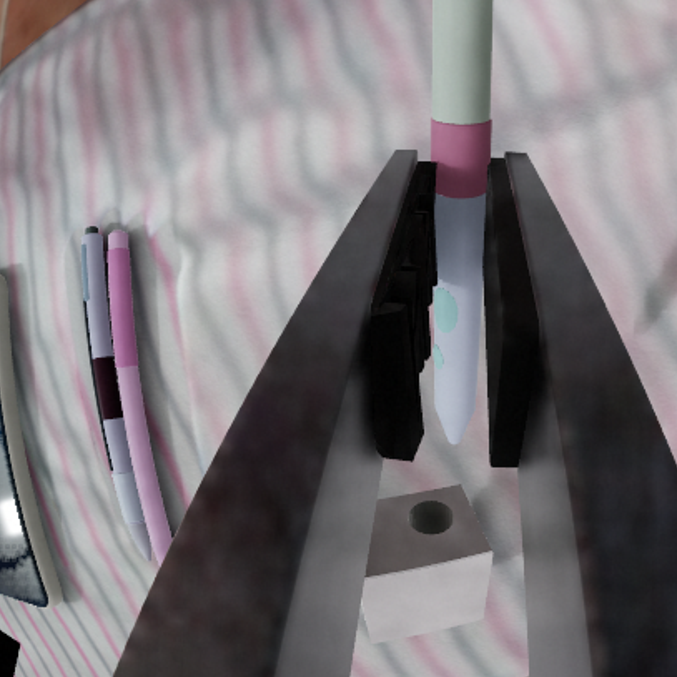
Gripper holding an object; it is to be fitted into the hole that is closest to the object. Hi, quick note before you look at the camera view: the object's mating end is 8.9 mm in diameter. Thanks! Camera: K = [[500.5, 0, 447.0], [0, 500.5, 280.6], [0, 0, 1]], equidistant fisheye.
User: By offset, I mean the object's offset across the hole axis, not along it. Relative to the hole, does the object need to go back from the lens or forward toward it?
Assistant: Forward toward the lens, 5.9 mm.
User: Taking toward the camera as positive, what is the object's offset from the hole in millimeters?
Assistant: -5.9 mm
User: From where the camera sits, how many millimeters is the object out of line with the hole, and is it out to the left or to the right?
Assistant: 5.4 mm, to the right
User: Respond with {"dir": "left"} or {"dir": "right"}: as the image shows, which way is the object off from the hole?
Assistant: {"dir": "right"}
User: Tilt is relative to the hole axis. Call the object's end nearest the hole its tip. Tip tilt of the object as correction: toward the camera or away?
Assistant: As correction, the tip should be tilted 9° toward the camera.
